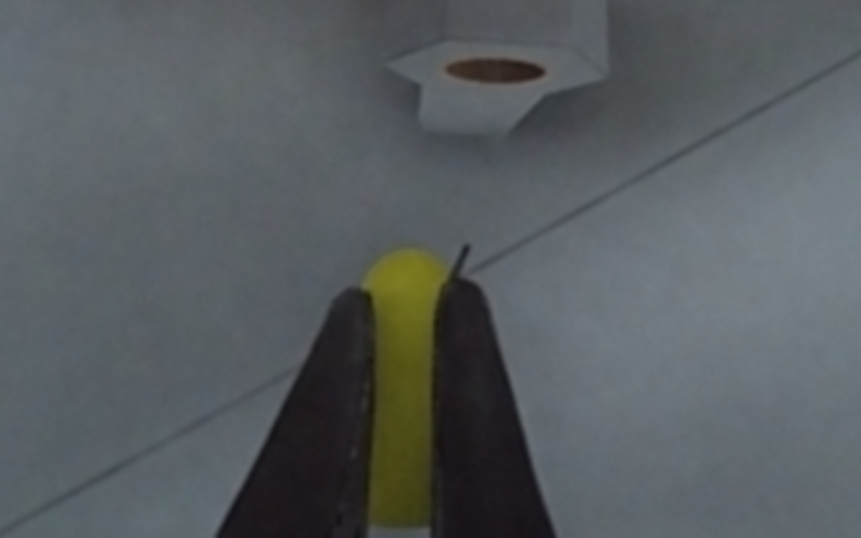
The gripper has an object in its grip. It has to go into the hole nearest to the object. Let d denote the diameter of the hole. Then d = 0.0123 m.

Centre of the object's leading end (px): (412, 249)
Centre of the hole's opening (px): (495, 71)
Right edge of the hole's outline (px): (546, 73)
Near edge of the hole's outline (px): (497, 58)
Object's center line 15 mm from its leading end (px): (404, 402)
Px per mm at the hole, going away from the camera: 2.1
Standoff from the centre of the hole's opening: 21 mm
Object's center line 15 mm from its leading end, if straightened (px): (403, 404)
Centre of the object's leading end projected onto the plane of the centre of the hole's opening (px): (422, 62)
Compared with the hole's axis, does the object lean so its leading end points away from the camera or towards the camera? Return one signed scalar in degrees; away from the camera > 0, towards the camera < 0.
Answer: -7
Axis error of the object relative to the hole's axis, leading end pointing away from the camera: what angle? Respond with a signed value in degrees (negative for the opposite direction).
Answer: -7
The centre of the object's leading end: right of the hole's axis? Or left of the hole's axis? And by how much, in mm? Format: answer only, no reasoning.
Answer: 9 mm left
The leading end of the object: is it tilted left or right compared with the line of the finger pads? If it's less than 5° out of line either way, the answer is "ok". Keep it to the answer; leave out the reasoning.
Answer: ok
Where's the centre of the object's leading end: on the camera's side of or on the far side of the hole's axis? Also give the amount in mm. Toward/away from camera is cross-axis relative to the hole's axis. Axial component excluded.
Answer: 3 mm to the camera's side
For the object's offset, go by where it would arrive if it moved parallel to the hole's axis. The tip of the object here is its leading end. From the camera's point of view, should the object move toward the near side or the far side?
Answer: Toward the far side.
